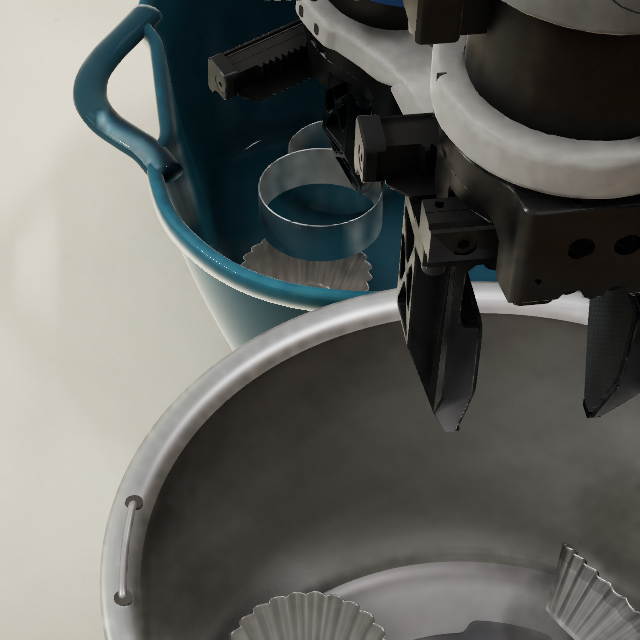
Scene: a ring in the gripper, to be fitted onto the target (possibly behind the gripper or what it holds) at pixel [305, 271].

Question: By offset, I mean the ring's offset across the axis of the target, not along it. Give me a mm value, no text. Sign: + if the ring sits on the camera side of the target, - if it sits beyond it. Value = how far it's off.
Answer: 4.4
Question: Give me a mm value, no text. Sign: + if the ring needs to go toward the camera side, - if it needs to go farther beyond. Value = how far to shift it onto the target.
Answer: -4.4
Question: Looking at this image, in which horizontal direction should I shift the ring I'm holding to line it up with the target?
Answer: To the left.
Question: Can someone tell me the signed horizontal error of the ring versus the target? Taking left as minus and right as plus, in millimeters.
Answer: +6.0 mm
